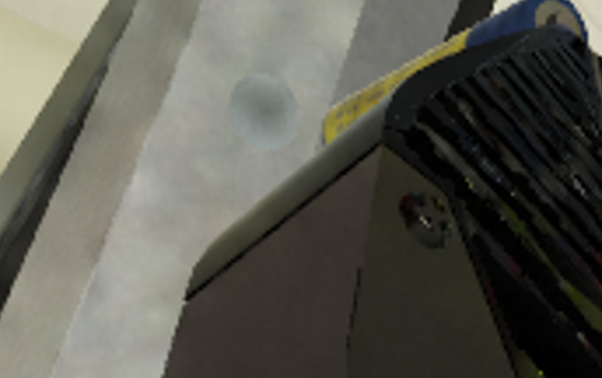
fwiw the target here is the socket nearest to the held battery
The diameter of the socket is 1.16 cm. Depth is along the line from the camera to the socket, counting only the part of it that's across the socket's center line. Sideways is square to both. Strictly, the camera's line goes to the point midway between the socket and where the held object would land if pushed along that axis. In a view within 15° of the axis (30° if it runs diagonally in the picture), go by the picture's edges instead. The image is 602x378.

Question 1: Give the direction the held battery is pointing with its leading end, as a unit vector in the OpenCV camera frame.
[-0.59, 0.36, 0.72]
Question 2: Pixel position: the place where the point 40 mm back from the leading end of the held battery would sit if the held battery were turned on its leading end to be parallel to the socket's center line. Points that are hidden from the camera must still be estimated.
(527, 54)
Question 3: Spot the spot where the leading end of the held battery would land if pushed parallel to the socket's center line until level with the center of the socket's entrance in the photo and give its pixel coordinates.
(306, 160)
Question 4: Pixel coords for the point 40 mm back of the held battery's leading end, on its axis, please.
(541, 38)
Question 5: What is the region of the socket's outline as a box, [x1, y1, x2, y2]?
[228, 73, 299, 150]
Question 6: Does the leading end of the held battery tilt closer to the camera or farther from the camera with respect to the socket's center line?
Closer
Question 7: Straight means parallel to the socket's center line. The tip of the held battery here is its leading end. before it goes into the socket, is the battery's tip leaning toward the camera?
yes
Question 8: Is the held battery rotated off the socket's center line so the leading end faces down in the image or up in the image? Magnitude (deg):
Down, 1°
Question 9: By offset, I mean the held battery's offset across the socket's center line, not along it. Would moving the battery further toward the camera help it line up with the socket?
Yes
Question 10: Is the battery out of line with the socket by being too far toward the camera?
No
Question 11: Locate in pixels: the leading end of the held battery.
(349, 139)
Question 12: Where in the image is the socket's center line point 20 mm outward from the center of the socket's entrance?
(335, 72)
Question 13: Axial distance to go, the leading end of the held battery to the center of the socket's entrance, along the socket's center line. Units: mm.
12.3 mm
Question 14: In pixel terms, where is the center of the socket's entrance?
(264, 111)
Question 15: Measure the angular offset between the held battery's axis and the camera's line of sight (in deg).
40°
